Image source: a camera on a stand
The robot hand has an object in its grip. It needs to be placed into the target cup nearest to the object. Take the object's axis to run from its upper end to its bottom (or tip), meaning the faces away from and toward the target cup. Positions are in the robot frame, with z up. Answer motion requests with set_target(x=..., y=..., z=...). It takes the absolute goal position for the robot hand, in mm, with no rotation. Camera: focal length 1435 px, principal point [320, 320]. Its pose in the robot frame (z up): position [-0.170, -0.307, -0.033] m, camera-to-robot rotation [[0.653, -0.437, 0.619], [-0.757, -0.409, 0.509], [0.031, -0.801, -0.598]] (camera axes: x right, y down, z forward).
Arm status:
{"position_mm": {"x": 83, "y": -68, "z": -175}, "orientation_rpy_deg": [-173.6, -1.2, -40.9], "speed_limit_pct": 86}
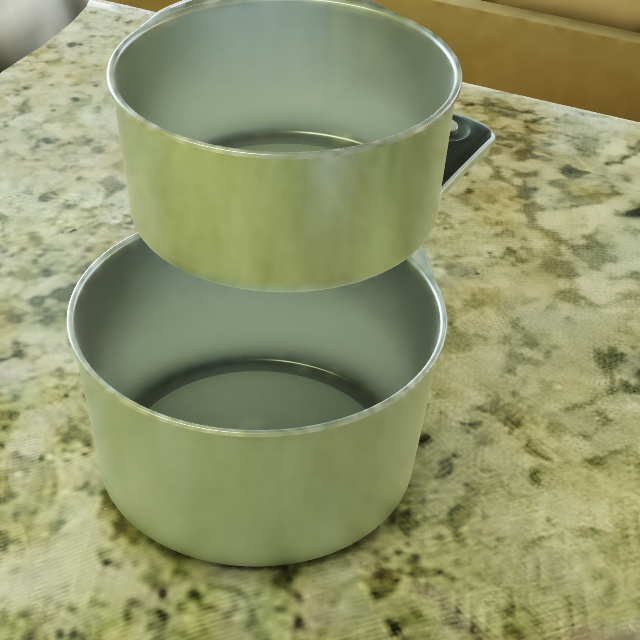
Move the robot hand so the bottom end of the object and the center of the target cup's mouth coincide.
set_target(x=79, y=-64, z=-202)
